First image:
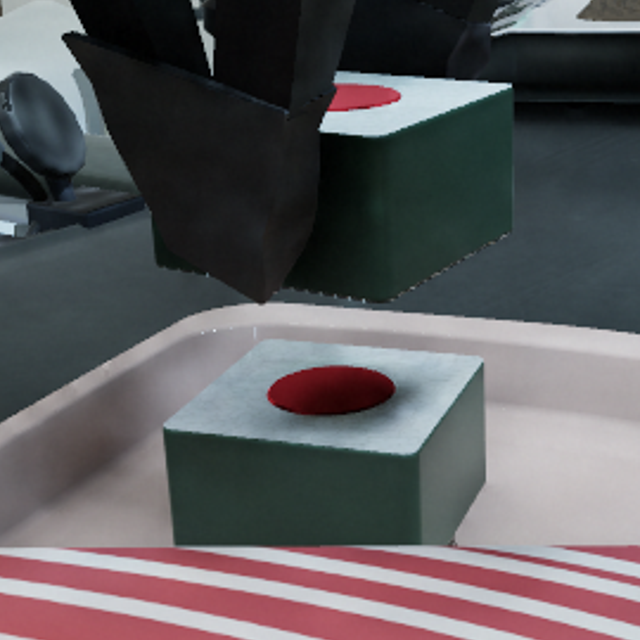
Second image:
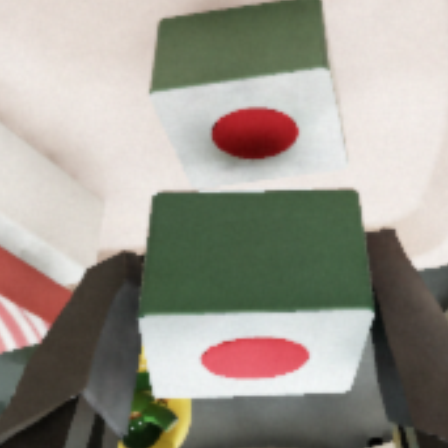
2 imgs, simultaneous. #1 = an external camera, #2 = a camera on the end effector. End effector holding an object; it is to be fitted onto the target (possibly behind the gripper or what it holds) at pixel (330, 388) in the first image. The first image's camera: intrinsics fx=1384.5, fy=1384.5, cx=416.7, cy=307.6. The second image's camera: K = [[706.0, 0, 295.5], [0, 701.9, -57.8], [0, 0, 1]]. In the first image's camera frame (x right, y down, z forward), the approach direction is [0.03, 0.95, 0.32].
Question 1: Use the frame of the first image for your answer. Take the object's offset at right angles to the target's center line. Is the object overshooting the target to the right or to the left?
right
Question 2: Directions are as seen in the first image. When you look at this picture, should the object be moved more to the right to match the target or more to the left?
left
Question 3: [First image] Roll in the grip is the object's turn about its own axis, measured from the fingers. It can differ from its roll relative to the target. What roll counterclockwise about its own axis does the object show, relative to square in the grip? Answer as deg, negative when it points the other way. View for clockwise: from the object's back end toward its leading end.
-7.2
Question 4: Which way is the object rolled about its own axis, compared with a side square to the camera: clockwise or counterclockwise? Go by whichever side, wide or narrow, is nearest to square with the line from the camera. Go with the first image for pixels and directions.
clockwise
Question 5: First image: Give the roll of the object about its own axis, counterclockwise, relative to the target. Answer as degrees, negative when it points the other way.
-12.4
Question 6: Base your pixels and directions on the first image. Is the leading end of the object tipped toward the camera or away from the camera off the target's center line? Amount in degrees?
away, 0.4°
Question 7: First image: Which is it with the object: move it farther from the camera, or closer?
Move it farther from the camera, 1.9 mm.
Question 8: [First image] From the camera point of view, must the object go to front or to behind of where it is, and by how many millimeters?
To behind, 1.9 mm
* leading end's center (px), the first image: (339, 249)
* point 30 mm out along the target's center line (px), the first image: (320, 186)
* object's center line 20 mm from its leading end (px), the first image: (332, 106)
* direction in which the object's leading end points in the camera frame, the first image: [0.03, 0.94, 0.33]
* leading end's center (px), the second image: (254, 238)
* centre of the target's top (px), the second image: (255, 135)
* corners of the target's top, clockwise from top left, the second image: (144, 94), (330, 67), (350, 171), (191, 192)
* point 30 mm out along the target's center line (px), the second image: (256, 276)
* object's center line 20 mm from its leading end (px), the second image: (255, 351)
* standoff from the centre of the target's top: 21.3 mm
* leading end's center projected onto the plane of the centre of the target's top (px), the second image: (253, 143)
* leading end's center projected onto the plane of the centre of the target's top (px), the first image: (346, 392)
